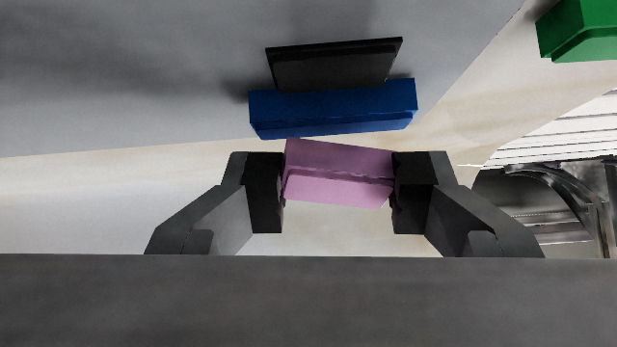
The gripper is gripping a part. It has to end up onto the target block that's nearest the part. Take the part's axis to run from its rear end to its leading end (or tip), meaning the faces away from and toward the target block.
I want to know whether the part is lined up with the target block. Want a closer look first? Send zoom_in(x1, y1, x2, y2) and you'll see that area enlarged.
zoom_in(220, 20, 510, 310)
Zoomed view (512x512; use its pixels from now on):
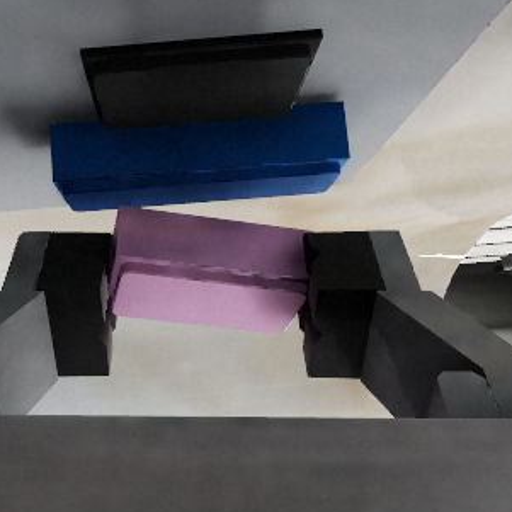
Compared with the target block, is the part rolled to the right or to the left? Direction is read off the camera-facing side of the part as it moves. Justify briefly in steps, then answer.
Across its leading end, its midline runs from x=112, y=234 to x=297, y=258
Matched to the target block, that would run from x=112, y=246 to x=302, y=246
So it's rolled about 12° to the right
Answer: Right
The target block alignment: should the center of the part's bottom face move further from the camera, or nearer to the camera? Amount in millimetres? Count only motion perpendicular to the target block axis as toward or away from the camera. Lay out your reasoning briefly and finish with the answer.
Leading end at x=206, y=246, target block at x=200, y=193
Gap along the axis ≈ 9.2 mm
Pushed straight on, it lands at x=202, y=193
Its miss has a component of 0.5 px nearer to the camera
Scale that way ≈ 1.4 px/mm
Offset = 0.5 / 1.4 = 0.4 mm
Answer: 0.4 mm further
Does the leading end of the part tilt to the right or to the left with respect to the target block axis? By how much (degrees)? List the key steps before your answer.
Leading end at x=206, y=246
10 mm back along its center line: x=207, y=297
If it were straight, that would be at x=211, y=305
The difference has a component of 3.8 px to the left
At about 6.11 px/mm, that's 3.8 / 6.11 = 0.6 mm
Its rear end leans asin(0.6 / 10) = 3° that way, so its leading end points to the right
Answer: 3° right
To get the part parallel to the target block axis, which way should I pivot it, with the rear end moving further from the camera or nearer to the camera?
Further
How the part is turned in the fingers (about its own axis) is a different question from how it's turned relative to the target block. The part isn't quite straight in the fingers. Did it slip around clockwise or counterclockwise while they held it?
It slipped around clockwise, 13 degrees.
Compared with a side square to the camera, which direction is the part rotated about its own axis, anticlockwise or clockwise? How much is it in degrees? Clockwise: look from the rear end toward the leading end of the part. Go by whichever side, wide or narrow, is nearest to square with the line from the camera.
14° clockwise
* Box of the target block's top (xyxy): [60, 171, 344, 213]
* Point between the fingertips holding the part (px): x=206, y=259
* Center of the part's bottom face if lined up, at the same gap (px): x=205, y=247
